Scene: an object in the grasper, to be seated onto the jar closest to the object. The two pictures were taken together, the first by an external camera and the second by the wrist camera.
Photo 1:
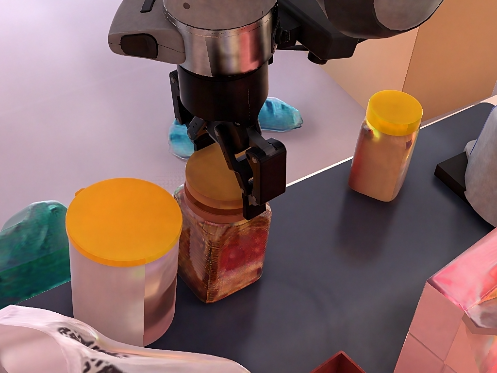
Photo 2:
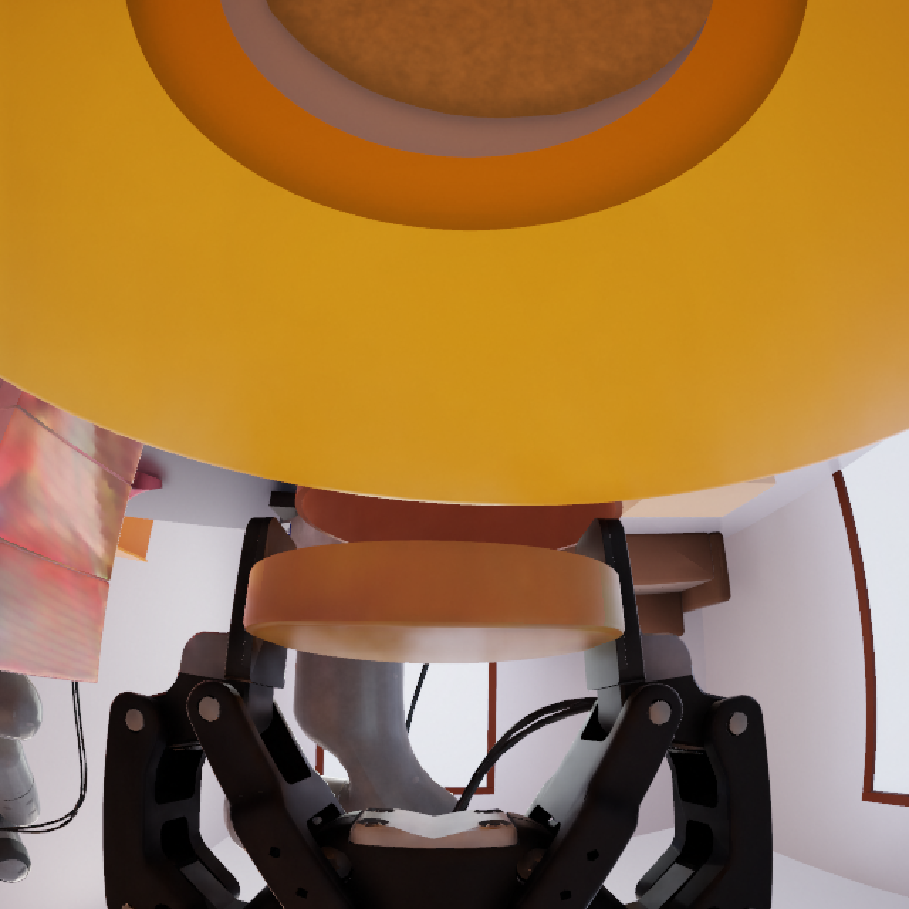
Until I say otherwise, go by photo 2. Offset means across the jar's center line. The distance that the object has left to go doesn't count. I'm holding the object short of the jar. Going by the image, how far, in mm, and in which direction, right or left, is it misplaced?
4.9 mm, left
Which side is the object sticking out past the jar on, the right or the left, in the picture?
left
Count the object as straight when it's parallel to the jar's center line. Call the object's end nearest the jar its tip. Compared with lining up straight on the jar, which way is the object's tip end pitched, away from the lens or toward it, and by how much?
Away from the lens, 5°
